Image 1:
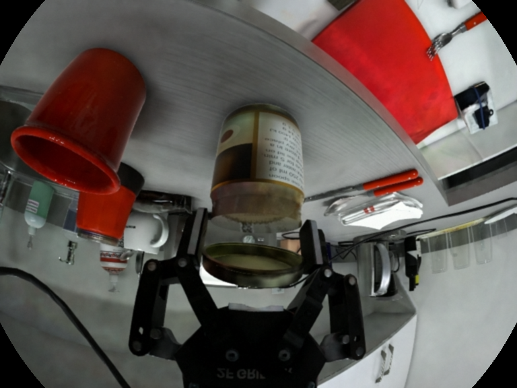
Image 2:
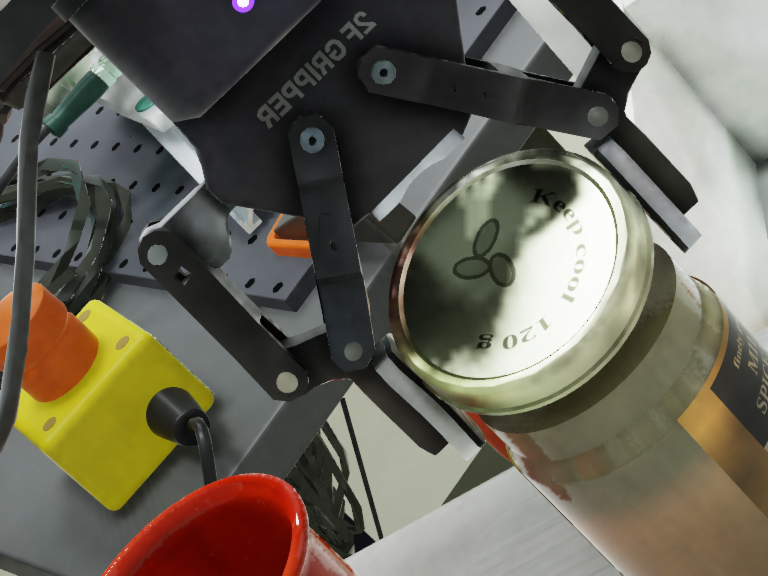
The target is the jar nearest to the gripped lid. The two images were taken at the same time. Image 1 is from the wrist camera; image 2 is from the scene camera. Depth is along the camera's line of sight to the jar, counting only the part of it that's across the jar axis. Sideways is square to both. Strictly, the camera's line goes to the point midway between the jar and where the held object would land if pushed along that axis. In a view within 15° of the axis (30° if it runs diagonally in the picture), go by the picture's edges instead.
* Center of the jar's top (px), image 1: [256, 225]
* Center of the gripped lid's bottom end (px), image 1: [254, 253]
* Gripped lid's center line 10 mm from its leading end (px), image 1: [252, 266]
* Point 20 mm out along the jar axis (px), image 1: [254, 252]
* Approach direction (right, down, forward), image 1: [0.04, -0.93, 0.36]
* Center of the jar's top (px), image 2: [572, 333]
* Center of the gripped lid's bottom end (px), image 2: [526, 287]
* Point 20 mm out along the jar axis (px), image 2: [528, 287]
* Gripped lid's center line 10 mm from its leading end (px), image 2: [508, 270]
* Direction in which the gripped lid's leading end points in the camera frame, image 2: [0.51, 0.45, 0.74]
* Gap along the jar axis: 20.8 mm
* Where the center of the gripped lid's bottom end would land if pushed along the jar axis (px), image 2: [571, 335]
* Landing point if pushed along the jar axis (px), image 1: [255, 225]
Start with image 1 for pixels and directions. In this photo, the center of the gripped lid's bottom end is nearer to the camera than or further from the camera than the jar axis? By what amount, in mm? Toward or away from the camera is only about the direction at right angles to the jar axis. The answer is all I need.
Further, 0.5 mm
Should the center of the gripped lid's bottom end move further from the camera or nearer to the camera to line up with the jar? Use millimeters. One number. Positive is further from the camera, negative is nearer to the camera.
-0.5
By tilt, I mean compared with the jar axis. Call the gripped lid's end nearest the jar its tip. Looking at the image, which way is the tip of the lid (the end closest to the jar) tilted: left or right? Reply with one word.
right
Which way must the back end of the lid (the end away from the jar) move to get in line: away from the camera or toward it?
Toward it
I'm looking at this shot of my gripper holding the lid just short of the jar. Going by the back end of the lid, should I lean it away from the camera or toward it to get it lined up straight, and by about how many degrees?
Toward the camera, 18.5°
